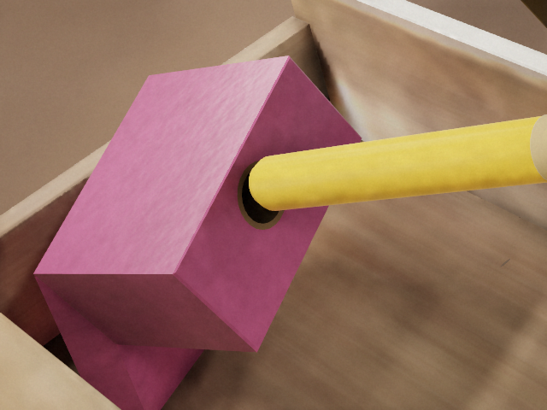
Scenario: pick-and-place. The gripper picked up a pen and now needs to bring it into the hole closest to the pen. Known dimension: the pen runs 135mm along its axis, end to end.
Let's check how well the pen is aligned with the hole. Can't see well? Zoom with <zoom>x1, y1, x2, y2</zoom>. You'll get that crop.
<zoom>220, 100, 460, 340</zoom>
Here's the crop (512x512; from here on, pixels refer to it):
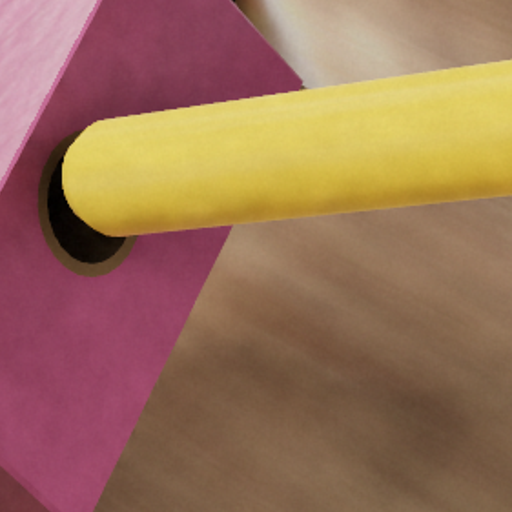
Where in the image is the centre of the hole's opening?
(91, 202)
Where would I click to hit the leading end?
(96, 179)
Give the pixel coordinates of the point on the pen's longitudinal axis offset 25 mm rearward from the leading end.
(236, 160)
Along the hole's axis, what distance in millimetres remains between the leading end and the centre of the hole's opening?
7 mm
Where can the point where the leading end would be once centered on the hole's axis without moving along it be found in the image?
(129, 201)
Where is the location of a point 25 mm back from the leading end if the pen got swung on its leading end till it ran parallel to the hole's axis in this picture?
(242, 170)
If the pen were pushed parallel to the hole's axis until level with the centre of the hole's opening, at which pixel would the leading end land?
(57, 181)
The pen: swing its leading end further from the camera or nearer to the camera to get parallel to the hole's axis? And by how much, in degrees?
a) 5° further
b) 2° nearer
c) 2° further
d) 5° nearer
b
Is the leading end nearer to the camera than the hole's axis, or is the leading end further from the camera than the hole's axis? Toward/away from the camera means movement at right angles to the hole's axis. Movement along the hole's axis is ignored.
nearer
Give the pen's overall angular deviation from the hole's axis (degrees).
4°
